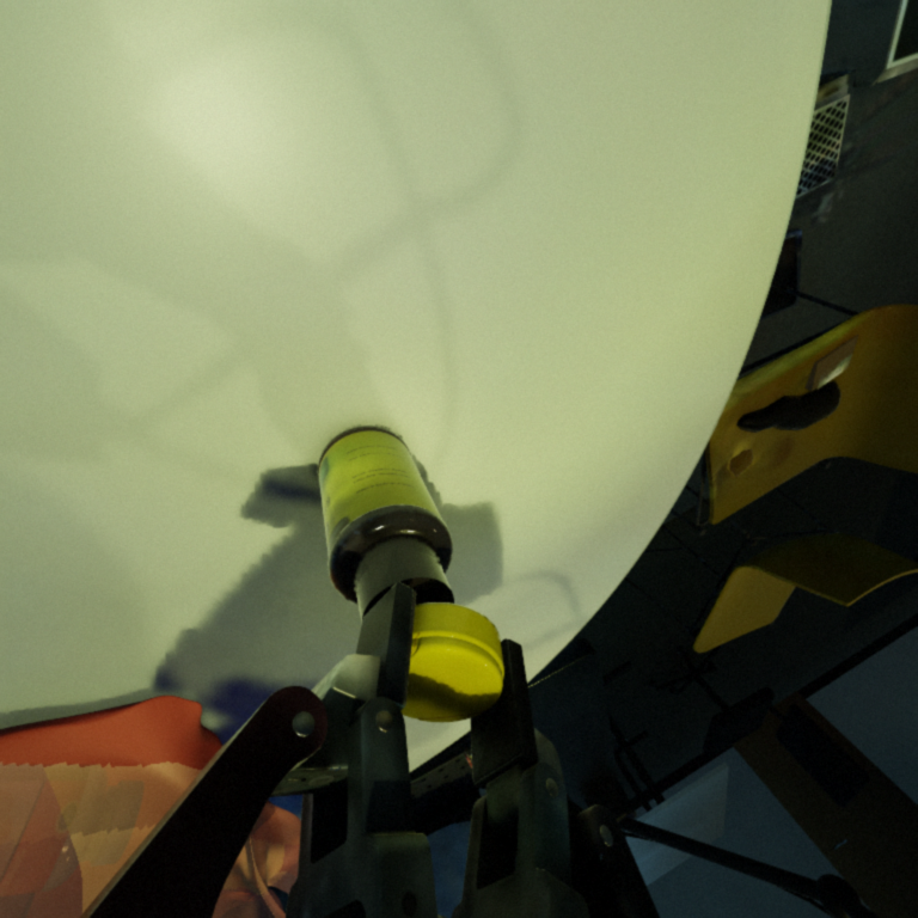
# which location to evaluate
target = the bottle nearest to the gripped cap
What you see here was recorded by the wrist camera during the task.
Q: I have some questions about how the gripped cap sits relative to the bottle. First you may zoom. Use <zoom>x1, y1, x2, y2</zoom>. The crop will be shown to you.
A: <zoom>290, 510, 520, 740</zoom>
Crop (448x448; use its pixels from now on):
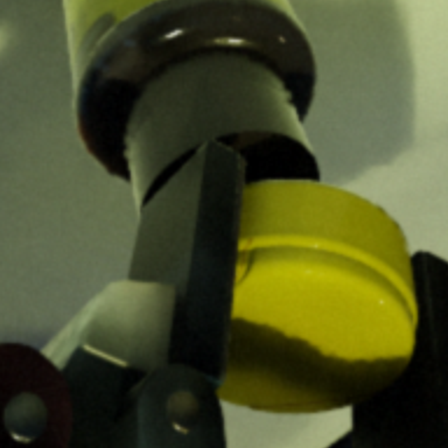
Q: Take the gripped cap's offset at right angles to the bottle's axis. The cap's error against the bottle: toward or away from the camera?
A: Away
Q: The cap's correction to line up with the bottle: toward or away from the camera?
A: Toward
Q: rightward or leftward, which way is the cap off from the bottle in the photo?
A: rightward
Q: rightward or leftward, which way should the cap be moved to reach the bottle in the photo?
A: leftward
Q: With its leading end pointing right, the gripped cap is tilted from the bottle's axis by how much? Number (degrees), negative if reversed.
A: +20.3
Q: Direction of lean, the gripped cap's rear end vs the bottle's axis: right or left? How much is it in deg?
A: left, 20.3 deg
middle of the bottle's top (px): (232, 201)
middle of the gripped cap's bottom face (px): (293, 259)
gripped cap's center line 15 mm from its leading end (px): (288, 343)
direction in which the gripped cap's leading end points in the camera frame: [0.02, -0.52, 0.86]
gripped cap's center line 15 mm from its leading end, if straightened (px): (321, 337)
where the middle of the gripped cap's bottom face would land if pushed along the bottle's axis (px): (273, 204)
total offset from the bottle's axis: 0.83 cm
